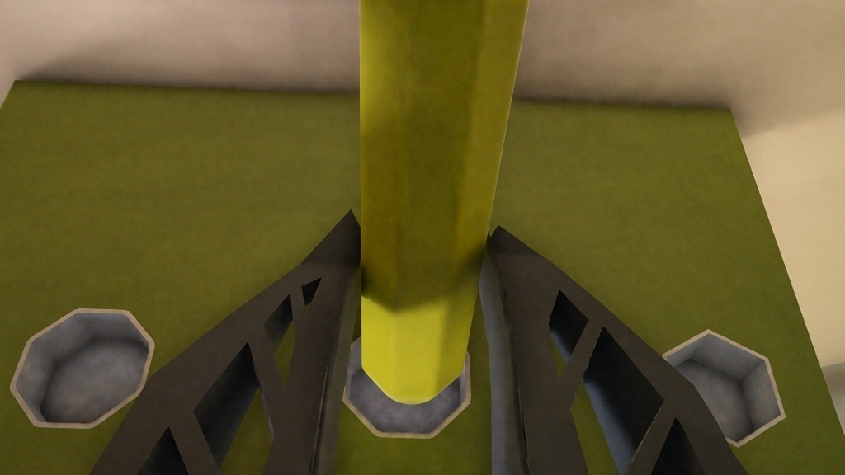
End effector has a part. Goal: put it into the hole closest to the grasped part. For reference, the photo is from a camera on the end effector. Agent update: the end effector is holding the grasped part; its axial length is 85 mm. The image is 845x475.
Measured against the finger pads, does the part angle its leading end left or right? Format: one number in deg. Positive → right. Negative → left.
0

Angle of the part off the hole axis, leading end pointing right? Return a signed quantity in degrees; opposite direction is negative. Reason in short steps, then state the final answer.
Leading end at (410, 374)
50 mm back along its center line: (429, 160)
If it were straight, that would be at (421, 199)
The difference has a component of 6.4 px right
At about 7.94 px/mm, that's 6.4 / 7.94 = 0.8 mm
Its tail end leans asin(0.8 / 50) = 1° that way, so its leading end points left
Answer: -1

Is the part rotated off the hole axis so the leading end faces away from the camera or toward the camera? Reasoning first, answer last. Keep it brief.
Leading end at (410, 374)
50 mm back along its center line: (429, 160)
If it were straight, that would be at (421, 199)
The difference has a component of 41.4 px away from the camera
At about 6.01 px/mm, that's 41.4 / 6.01 = 6.9 mm
Its tail end leans asin(6.9 / 50) = 8° that way, so its leading end points toward the camera
Answer: Toward

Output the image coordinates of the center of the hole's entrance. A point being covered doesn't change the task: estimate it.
(406, 375)

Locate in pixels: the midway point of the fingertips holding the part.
(422, 216)

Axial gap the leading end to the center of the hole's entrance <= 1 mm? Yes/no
Yes

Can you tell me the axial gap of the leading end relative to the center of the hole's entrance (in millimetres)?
0.8

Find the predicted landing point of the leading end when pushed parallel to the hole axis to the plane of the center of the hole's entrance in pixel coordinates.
(410, 376)
